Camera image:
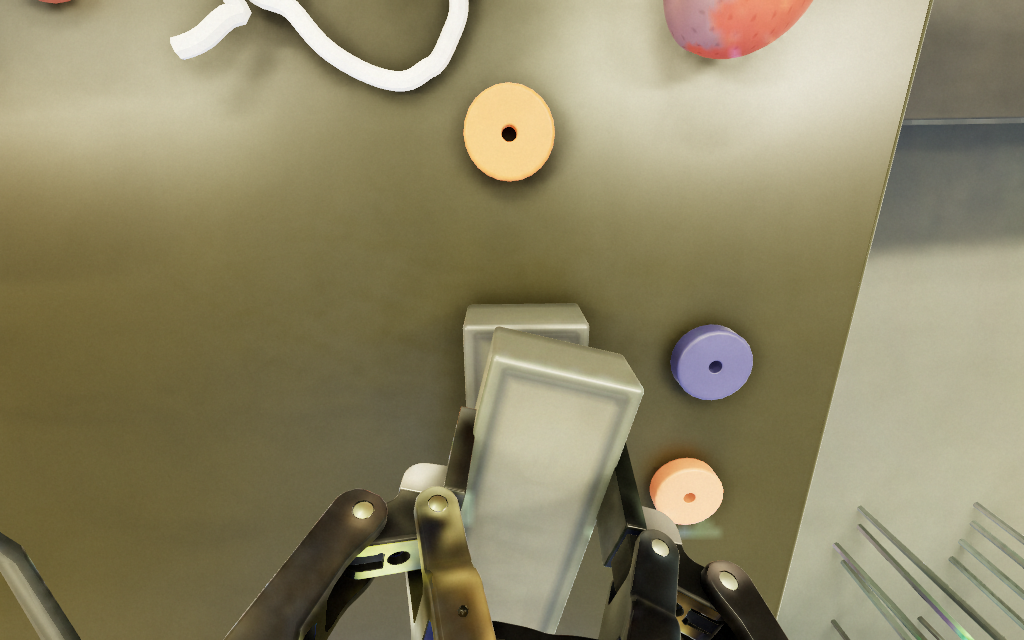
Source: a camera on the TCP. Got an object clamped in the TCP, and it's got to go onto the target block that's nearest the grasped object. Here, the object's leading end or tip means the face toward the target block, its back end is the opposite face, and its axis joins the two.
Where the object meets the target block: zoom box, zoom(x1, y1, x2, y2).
zoom(320, 130, 830, 640)
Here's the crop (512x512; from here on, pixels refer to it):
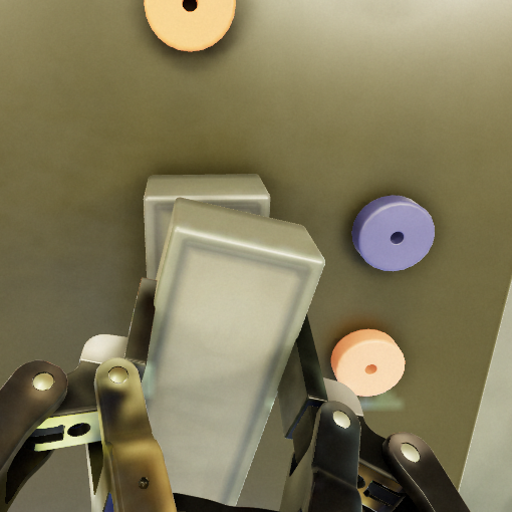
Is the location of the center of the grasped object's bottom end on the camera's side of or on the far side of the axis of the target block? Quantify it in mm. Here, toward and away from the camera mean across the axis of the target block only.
1 mm to the far side
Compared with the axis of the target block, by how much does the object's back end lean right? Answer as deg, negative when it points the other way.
-1
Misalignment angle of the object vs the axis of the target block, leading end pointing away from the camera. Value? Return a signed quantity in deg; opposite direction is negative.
1
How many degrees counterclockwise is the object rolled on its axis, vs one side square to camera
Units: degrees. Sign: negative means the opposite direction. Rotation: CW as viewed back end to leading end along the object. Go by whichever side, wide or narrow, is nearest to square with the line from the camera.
-16
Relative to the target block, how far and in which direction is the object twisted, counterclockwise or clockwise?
It's twisted 14° clockwise.
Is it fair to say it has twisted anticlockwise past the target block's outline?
No
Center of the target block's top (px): (206, 331)
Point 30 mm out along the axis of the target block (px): (210, 380)
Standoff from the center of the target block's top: 9 mm
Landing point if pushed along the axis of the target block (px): (200, 332)
